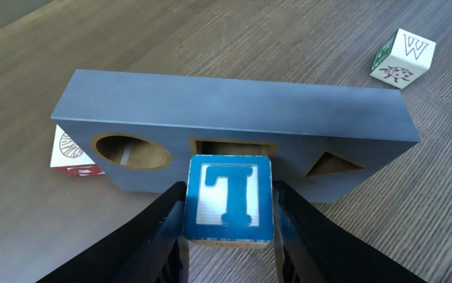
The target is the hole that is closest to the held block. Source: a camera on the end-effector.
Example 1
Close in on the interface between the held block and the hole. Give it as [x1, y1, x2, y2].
[140, 63, 360, 283]
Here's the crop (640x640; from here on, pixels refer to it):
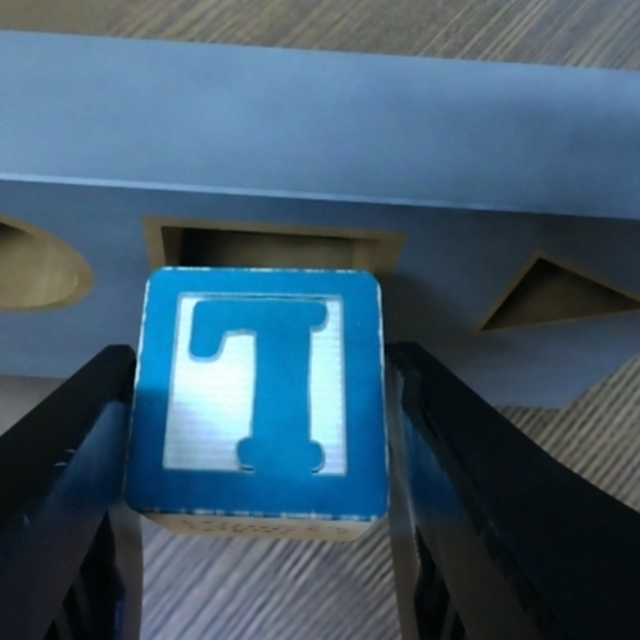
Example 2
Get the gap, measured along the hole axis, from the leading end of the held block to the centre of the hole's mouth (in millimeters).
6.4 mm
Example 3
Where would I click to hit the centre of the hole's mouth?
(267, 283)
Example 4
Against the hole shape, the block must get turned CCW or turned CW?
CW
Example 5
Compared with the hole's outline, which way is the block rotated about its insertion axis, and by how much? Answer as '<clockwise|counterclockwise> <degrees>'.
counterclockwise 4.6
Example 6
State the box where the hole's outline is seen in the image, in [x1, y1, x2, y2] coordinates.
[160, 225, 386, 328]
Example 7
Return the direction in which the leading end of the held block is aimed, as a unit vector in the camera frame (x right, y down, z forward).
[0.04, -0.88, 0.47]
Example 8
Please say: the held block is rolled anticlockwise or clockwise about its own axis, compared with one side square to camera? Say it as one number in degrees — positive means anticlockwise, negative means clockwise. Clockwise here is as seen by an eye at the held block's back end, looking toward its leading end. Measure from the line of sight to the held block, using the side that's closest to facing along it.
2.2
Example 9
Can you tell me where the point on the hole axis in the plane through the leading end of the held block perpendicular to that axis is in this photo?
(265, 320)
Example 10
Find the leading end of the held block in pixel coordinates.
(265, 309)
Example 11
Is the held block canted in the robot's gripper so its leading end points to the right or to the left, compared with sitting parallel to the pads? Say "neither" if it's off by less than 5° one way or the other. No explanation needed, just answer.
neither
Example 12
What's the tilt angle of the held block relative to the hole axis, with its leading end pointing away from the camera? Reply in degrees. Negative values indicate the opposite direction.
-3.3
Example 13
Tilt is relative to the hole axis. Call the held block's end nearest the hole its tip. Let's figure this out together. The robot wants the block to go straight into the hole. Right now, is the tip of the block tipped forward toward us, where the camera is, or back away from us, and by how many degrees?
Forward toward us, 3.3 degrees.
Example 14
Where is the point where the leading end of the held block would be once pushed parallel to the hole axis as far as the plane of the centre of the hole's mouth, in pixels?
(267, 271)
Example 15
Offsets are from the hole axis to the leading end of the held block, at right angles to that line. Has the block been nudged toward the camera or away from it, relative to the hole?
Toward it
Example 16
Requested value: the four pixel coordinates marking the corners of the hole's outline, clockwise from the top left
(160, 225), (386, 239), (351, 328), (173, 317)
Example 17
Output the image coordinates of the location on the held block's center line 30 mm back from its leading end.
(258, 526)
